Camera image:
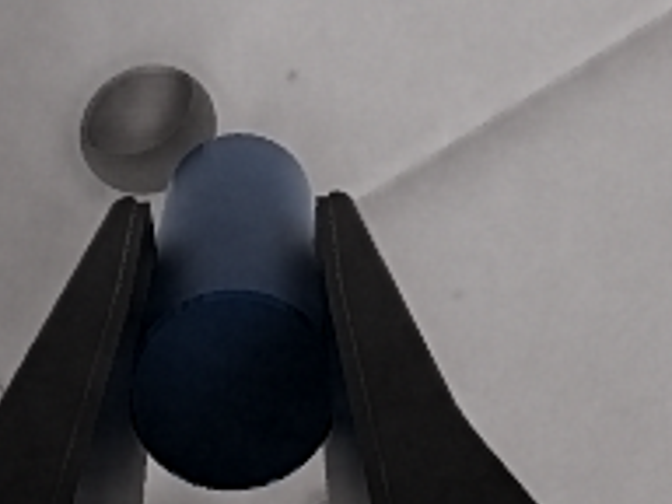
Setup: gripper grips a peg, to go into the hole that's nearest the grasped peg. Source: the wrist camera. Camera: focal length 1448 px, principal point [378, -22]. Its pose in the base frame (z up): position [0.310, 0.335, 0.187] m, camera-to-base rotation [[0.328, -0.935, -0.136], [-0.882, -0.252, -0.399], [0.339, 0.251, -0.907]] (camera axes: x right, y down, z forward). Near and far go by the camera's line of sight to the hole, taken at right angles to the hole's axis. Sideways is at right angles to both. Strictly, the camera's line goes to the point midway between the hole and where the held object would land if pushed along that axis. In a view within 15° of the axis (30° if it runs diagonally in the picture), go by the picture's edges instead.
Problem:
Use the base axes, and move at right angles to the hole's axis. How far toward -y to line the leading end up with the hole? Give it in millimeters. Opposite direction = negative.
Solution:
-4.8
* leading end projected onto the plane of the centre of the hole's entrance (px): [190, 126]
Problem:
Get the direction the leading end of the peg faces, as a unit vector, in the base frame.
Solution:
[-0.03, -0.28, -0.96]
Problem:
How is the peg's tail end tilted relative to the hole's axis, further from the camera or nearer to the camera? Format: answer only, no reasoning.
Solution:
nearer
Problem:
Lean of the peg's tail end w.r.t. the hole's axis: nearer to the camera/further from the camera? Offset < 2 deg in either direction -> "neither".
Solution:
nearer
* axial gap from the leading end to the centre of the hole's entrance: 24.4 mm
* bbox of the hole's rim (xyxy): [81, 65, 215, 194]
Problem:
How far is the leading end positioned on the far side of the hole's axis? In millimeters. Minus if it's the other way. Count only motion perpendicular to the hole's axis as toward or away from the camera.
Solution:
2.4
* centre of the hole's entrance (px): [149, 130]
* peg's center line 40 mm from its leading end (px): [235, 345]
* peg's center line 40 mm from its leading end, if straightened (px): [358, 389]
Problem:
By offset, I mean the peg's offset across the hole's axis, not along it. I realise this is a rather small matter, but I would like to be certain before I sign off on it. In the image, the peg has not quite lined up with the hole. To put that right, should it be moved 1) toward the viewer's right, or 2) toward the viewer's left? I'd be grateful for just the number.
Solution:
2
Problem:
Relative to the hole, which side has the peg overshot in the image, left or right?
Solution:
Right
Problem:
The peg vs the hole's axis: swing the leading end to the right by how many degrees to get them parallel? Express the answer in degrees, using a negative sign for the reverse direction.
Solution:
-9.7
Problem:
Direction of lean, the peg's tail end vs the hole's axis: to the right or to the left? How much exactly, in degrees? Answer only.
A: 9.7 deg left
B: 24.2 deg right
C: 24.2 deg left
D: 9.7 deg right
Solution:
A
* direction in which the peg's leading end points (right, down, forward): [-0.09, -0.14, 0.99]
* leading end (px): [239, 203]
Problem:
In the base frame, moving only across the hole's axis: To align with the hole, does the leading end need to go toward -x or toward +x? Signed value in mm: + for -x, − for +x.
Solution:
1.6
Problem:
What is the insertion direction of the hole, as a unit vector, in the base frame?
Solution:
[0.00, 0.00, -1.00]
